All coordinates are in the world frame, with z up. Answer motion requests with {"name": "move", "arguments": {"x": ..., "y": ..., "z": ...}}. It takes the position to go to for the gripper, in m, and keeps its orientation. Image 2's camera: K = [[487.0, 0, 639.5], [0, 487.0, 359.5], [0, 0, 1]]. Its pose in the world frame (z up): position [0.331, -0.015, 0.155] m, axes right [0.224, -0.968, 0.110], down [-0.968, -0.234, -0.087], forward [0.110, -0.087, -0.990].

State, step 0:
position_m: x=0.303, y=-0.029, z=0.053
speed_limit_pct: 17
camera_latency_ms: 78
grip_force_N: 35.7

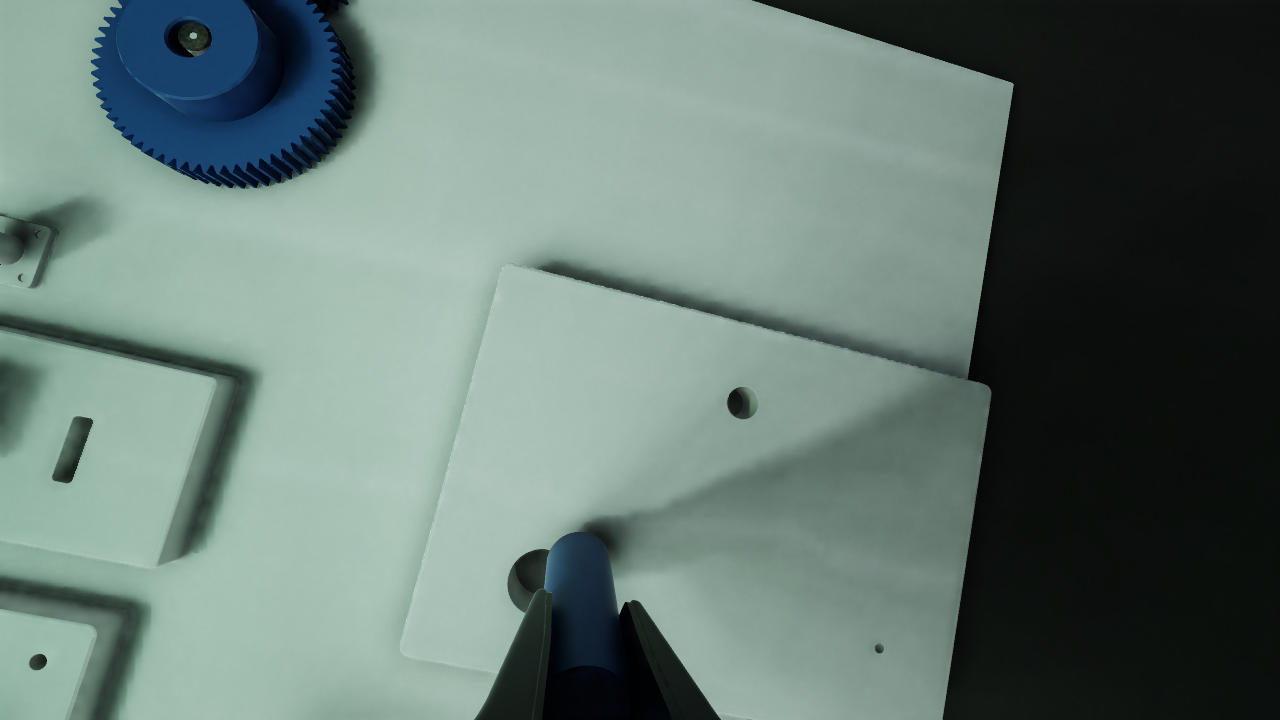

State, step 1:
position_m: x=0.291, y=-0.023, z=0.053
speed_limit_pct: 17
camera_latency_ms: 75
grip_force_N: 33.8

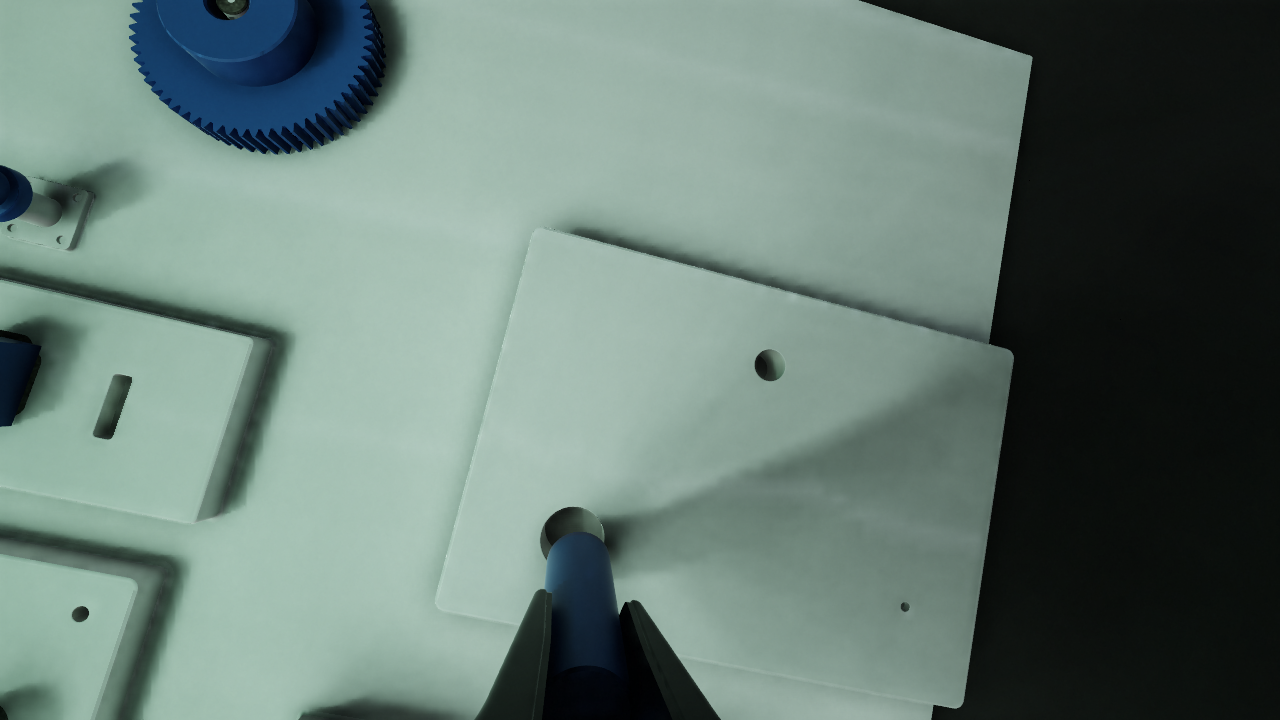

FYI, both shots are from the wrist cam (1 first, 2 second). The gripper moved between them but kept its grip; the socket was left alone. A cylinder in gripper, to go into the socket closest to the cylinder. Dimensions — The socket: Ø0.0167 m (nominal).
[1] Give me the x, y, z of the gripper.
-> x=0.291, y=-0.023, z=0.053

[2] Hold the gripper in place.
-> {"name": "move", "arguments": {"x": 0.291, "y": -0.023, "z": 0.053}}

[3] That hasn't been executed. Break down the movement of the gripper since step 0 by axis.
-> x=-0.012, y=0.006, z=0.000

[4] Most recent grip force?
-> 33.8 N

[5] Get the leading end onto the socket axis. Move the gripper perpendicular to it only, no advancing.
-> {"name": "move", "arguments": {"x": 0.295, "y": -0.020, "z": 0.053}}
